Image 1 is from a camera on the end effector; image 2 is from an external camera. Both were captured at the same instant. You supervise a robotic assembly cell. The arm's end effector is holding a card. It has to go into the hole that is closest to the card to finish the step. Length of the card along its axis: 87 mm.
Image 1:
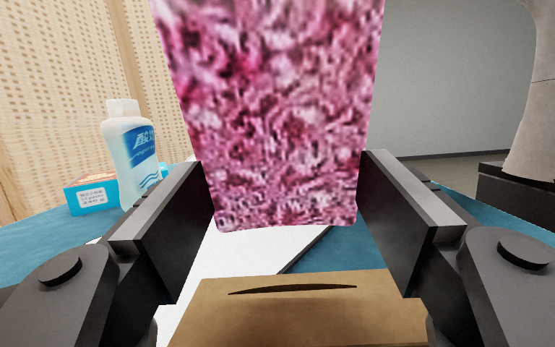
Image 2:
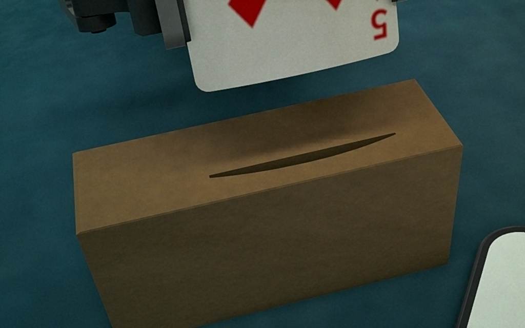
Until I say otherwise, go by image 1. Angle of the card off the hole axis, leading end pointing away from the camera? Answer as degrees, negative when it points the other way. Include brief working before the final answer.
If it were straight, the card would be seen about 62° from end-on
It's seen about 46° from end-on
Its top leans 62 - 46 = 16° towards the camera, so its leading end points away from the camera
So: 16
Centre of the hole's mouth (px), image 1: (291, 287)
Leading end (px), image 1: (285, 227)
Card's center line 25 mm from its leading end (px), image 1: (281, 175)
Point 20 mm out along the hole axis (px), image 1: (288, 247)
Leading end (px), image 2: (301, 72)
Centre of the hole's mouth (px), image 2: (305, 158)
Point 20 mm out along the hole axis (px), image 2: (301, 102)
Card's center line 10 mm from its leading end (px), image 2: (296, 35)
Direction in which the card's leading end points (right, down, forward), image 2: [0.16, 0.89, 0.42]
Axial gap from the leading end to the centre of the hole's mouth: 29.5 mm
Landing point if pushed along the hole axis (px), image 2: (306, 157)
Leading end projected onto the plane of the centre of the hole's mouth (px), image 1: (290, 288)
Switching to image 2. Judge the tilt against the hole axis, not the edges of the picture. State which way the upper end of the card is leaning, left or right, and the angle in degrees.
Left, 4 degrees
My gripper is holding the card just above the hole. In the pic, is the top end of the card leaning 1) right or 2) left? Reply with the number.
2
